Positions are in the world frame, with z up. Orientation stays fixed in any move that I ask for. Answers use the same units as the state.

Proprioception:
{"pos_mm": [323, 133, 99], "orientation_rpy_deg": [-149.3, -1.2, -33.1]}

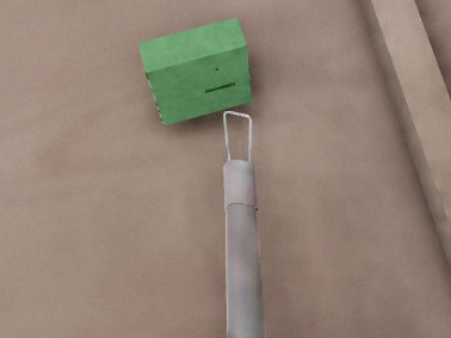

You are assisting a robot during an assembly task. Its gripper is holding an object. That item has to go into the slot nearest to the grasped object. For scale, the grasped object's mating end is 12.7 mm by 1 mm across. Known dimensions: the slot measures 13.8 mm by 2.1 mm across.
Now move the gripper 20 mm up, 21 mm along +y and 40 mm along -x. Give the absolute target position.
[283, 154, 119]
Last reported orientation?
[-149.3, -1.2, -33.1]
